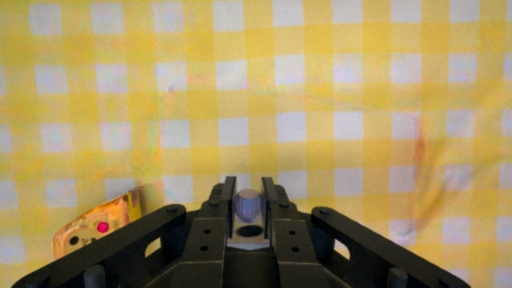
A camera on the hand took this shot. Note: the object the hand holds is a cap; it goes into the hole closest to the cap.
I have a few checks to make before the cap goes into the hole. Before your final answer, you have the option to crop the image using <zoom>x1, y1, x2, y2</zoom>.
<zoom>210, 170, 310, 270</zoom>
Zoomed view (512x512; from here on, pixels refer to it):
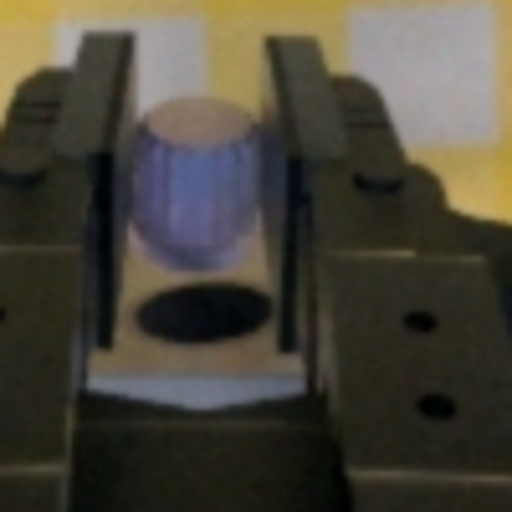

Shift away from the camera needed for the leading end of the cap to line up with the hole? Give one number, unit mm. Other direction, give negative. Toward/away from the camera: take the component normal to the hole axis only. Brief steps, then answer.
Leading end at (196, 234), hole at (205, 311)
Gap along the axis ≈ 9.2 mm
Pushed straight in, it lands at (200, 303)
Its miss has a component of 8.8 px farther from the camera
Scale that way ≈ 3.28 px/mm
Offset = 8.8 / 3.28 = 2.7 mm
Final answer: -2.7

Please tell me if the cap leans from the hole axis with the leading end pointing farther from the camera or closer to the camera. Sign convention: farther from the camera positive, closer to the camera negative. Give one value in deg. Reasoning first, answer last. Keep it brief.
If it were straight, the cap would be seen about 70° from end-on
It's seen about 57° from end-on
Its tail end leans 70 - 57 = 13° closer to the camera, so its leading end points farther from the camera
Final answer: 13

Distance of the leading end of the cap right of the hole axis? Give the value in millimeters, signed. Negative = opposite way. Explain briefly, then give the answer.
Leading end at (196, 234), hole at (205, 311)
Gap along the axis ≈ 9.2 mm
Pushed straight in, it lands at (200, 303)
Its miss has a component of 4.0 px left
Scale that way ≈ 7.78 px/mm
Offset = 4.0 / 7.78 = 0.5 mm
Final answer: -0.5
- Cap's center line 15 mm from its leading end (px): (198, 130)
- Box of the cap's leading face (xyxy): [130, 198, 262, 273]
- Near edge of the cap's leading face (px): (197, 273)
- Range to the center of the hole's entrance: 16.8 cm
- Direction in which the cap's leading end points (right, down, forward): [-0.03, 0.96, 0.28]
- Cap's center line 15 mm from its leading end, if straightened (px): (189, 120)
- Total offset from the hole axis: 2.7 mm
